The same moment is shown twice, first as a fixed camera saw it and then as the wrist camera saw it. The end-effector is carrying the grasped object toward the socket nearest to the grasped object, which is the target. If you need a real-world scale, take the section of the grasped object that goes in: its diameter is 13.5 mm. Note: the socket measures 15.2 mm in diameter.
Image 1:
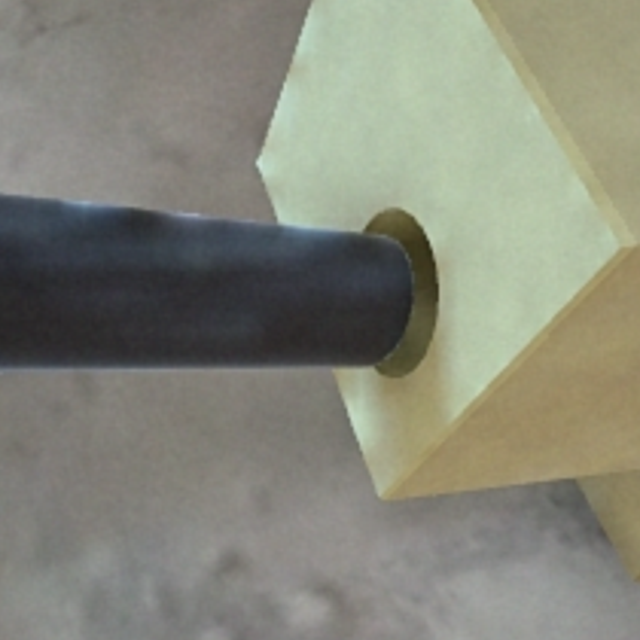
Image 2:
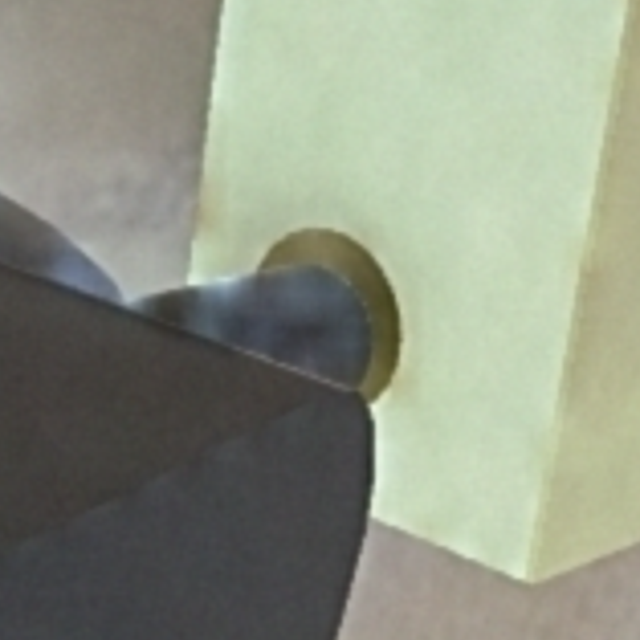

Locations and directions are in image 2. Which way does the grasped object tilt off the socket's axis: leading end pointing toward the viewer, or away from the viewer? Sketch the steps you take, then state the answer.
If it were straight, the grasped object would be seen about 40° from end-on
It's seen about 31° from end-on
Its rear end leans 40 - 31 = 9° toward the viewer, so its leading end points away from the viewer
=> away
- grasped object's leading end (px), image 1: (377, 302)
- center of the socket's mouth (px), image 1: (389, 294)
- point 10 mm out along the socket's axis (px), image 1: (283, 306)
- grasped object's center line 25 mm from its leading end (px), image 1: (109, 289)
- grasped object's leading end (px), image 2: (311, 336)
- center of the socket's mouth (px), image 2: (323, 323)
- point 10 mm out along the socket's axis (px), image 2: (242, 345)
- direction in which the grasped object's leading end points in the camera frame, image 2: [0.59, -0.22, 0.78]
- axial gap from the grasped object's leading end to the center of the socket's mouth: 1.5 mm
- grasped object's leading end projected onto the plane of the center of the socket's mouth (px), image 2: (323, 332)
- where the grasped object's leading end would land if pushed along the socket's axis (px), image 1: (393, 300)
